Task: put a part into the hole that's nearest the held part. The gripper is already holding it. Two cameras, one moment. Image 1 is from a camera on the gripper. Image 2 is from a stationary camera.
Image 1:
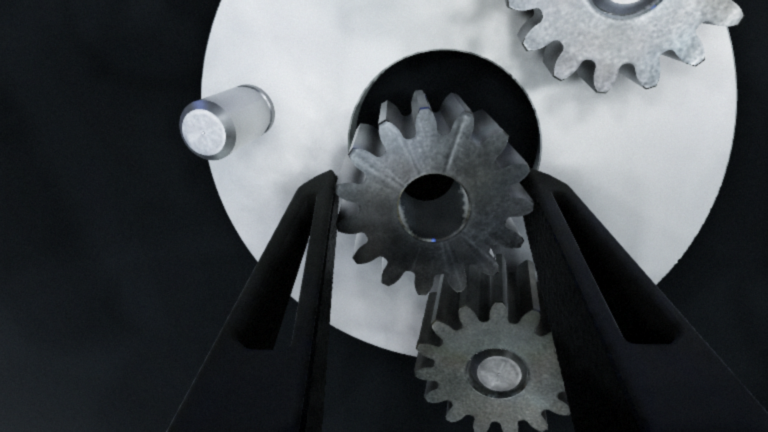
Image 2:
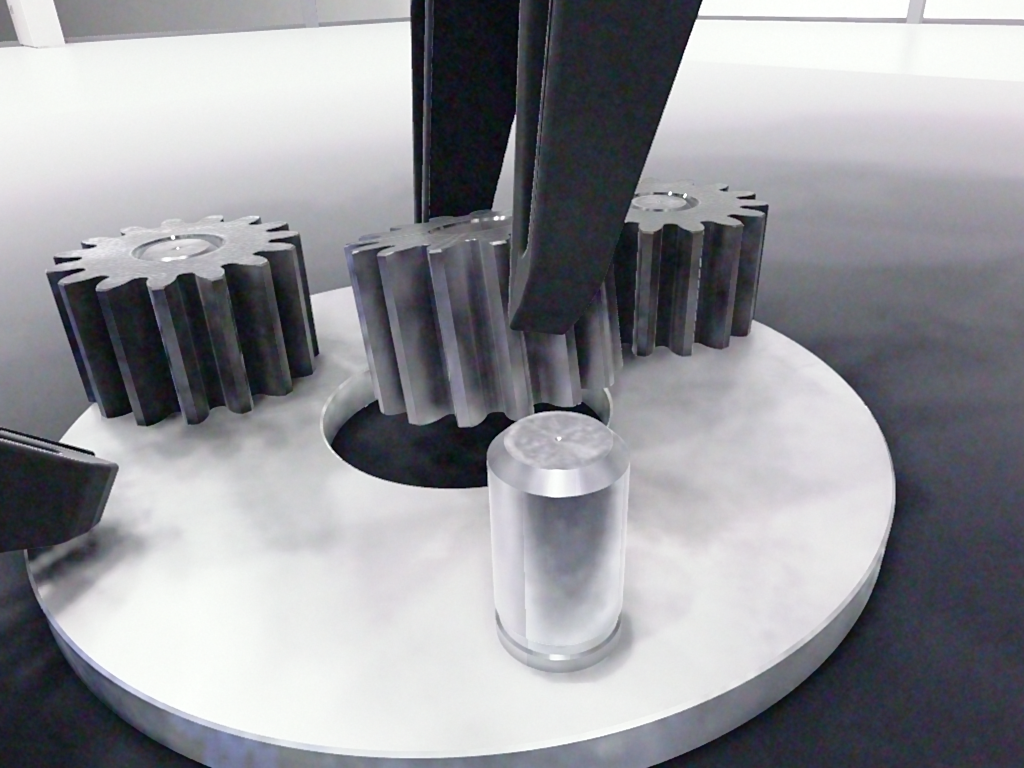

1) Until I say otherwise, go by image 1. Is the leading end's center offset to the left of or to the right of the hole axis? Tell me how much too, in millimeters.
1.5 mm left

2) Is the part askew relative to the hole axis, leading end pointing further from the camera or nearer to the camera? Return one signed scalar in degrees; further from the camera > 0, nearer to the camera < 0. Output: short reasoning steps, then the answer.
Leading end at x=426, y=173
20 mm back along its center line: x=431, y=198
If it were straight, that would be at x=415, y=201
The difference has a component of 7.7 px nearer to the camera
At about 4.16 px/mm, that's 7.7 / 4.16 = 1.9 mm
Its back end leans asin(1.9 / 20) = 5° that way, so its leading end points further from the camera
=> 5

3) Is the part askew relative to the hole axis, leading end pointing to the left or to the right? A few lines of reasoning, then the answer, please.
Leading end at x=426, y=173
20 mm back along its center line: x=431, y=198
If it were straight, that would be at x=415, y=201
The difference has a component of 14.4 px to the right
At about 4.5 px/mm, that's 14.4 / 4.5 = 3.2 mm
Its back end leans asin(3.2 / 20) = 9° that way, so its leading end points to the left
=> left

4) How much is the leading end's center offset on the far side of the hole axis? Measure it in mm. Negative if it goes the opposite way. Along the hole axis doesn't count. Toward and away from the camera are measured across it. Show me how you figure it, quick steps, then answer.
Image 1: leading end at x=426, y=173, hole at x=441, y=149
Image 2: leading end at x=498, y=378, hole at x=467, y=403
Let g be the gap along the axis, d the offset away from image 1's camera, and s the offset to the right in image 1
s ≈ -1.5 mm
In image 1 it looks 6.8 mm out along the axis: 0.29 g + 0.96 d + 0.02 s = 6.8
In image 2 it looks 3.9 mm out along the axis: 0.87 g + 0.49 s = 3.9
Solving: g = 5.3 mm, d = 5.5 mm
=> 5.5

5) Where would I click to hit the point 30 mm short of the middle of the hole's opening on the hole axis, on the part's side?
x=427, y=188

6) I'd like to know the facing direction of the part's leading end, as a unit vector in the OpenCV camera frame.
[0.02, -0.36, 0.93]

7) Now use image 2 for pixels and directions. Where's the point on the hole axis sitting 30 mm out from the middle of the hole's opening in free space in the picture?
x=456, y=237

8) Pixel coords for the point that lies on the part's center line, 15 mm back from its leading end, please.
x=485, y=293

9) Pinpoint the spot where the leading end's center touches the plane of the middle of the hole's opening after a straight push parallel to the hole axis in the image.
x=499, y=405

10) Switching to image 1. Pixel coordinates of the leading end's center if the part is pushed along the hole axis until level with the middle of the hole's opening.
x=428, y=166
